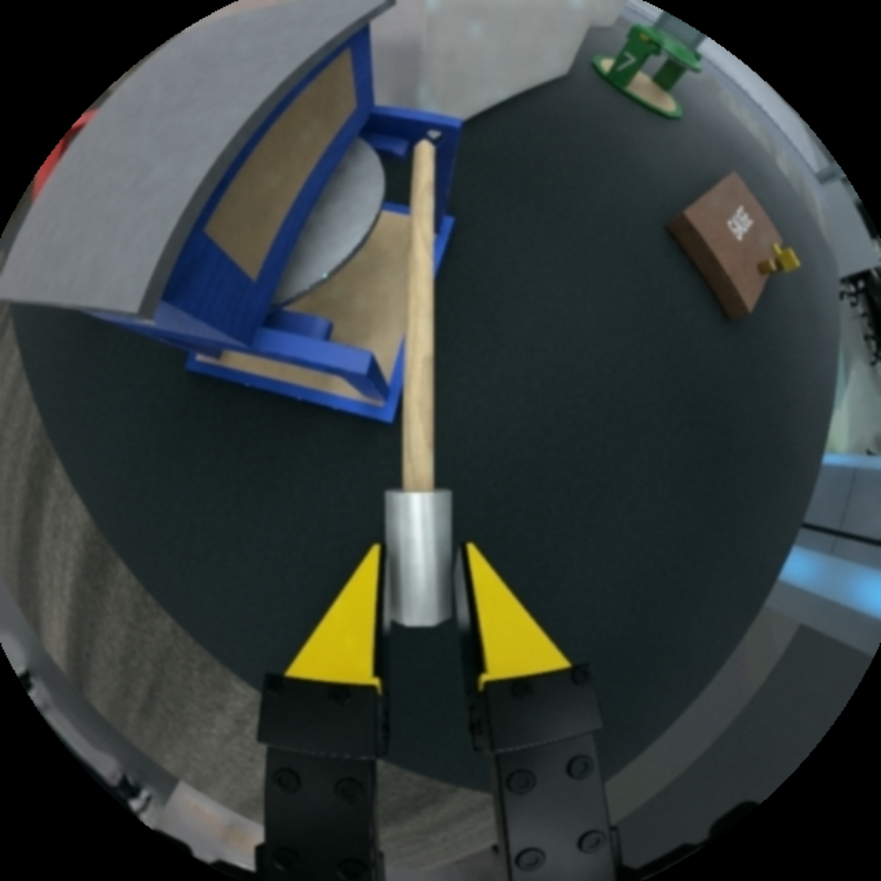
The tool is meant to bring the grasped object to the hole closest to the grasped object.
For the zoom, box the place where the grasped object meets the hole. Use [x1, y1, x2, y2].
[340, 70, 480, 210]
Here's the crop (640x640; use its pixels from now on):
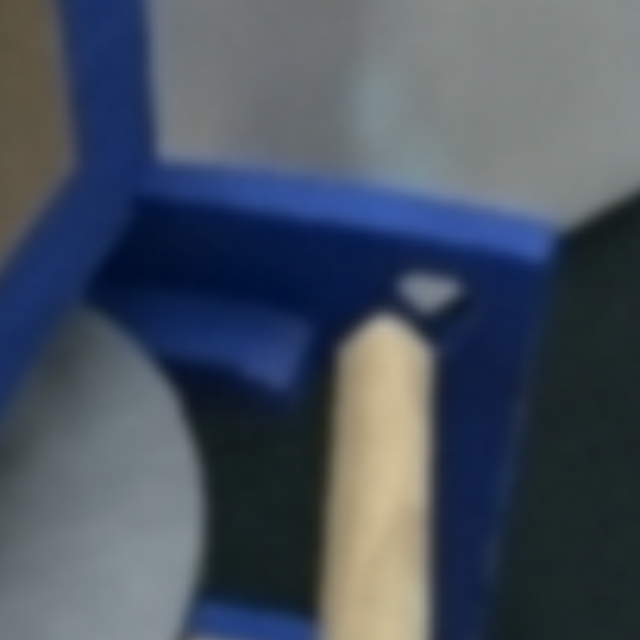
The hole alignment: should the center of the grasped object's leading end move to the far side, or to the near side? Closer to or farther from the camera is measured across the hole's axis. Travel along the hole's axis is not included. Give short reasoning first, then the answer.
Leading end at (385, 329), hole at (426, 315)
Gap along the axis ≈ 14.8 mm
Pushed straight in, it lands at (429, 248)
Its miss has a component of 64.5 px to the near side
Scale that way ≈ 6.82 px/mm
Offset = 64.5 / 6.82 = 9.5 mm
=> far side
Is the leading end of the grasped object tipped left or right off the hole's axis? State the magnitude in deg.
12° left
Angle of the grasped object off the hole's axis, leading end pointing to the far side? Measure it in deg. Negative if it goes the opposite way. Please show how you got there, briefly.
Leading end at (385, 329)
30 mm back along its center line: (377, 516)
If it were straight, that would be at (284, 535)
The difference has a component of 40.0 px to the near side
At about 7.24 px/mm, that's 40.0 / 7.24 = 5.5 mm
Its tail end leans asin(5.5 / 30) = 11° that way, so its leading end points to the far side
=> +11
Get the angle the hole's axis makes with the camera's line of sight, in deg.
42
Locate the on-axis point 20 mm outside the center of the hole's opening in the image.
(370, 430)
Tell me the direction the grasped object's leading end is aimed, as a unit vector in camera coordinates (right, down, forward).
[0.00, -1.00, 0.09]
